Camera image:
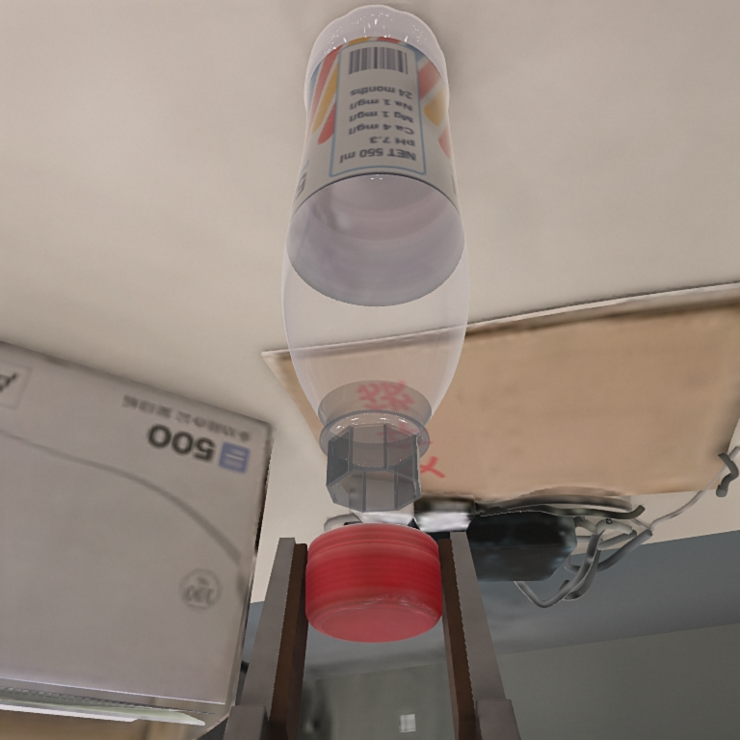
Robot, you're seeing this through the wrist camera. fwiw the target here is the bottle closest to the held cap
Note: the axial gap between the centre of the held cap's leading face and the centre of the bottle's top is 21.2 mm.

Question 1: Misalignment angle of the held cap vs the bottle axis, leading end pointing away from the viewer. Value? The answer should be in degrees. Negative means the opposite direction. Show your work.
If it were straight, the held cap would be seen about 67° from end-on
It's seen about 67° from end-on
Its back end leans 67 - 67 = 0°
Answer: 0
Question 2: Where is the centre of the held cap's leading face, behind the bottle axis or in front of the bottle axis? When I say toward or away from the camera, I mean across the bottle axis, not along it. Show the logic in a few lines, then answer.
Leading end at [373, 550], bottle at [374, 491]
Gap along the axis ≈ 21.2 mm
Pushed straight on, it lands at [373, 473]
Its miss has a component of 18.5 px toward the viewer
Scale that way ≈ 1.77 px/mm
Offset = 18.5 / 1.77 = 10.5 mm
Answer: In front
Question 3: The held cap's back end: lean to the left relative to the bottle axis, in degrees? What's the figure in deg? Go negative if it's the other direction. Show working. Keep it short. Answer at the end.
Leading end at [373, 550]
10 mm back along its center line: [373, 590]
If it were straight, that would be at [373, 590]
The difference has a component of 0.7 px to the right
At about 4.24 px/mm, that's 0.7 / 4.24 = 0.2 mm
Its back end leans asin(0.2 / 10) = 1° that way, so its leading end points to the left
Answer: -1
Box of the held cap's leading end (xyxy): [308, 522, 438, 574]
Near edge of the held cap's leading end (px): [373, 521]
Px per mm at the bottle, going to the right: 3.6
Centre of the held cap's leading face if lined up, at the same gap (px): [374, 566]
